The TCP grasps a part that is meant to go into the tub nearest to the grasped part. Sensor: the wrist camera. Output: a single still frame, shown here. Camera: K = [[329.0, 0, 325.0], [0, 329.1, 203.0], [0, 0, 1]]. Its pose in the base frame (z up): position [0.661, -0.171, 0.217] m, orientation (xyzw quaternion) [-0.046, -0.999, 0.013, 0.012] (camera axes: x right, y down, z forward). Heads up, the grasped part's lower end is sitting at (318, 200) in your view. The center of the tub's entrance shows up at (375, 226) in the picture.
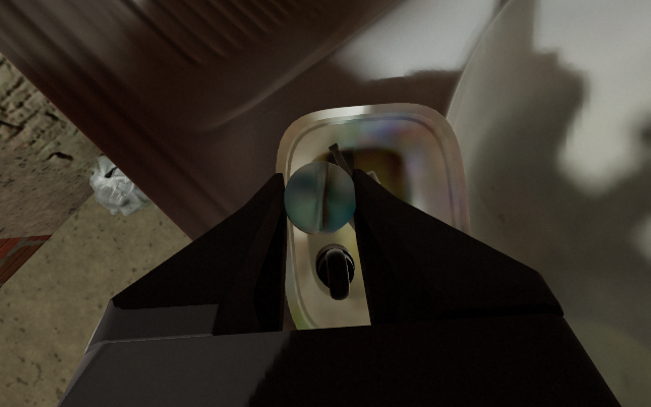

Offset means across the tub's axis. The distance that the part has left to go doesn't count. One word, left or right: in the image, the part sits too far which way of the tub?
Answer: left
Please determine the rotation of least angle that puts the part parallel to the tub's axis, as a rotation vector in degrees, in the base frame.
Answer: [-4, 5, 0]
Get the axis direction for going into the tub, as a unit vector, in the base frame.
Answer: [0.00, 0.00, -1.00]
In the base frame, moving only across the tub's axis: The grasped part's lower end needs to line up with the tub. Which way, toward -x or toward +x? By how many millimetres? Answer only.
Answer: 26 mm -x
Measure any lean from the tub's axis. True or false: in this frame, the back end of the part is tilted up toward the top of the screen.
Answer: True
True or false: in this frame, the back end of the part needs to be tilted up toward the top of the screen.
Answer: False
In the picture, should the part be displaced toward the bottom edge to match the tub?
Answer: Yes
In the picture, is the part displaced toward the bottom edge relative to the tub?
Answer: No
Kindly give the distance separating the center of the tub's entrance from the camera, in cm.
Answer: 15.7 cm
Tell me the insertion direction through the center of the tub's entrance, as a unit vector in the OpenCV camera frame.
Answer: [-0.02, 0.03, 1.00]
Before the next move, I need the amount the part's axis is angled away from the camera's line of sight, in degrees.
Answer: 8
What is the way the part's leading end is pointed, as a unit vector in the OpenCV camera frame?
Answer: [-0.10, 0.10, 0.99]
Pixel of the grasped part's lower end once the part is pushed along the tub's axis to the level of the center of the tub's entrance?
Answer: (318, 202)
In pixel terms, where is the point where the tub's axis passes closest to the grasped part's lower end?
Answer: (388, 229)
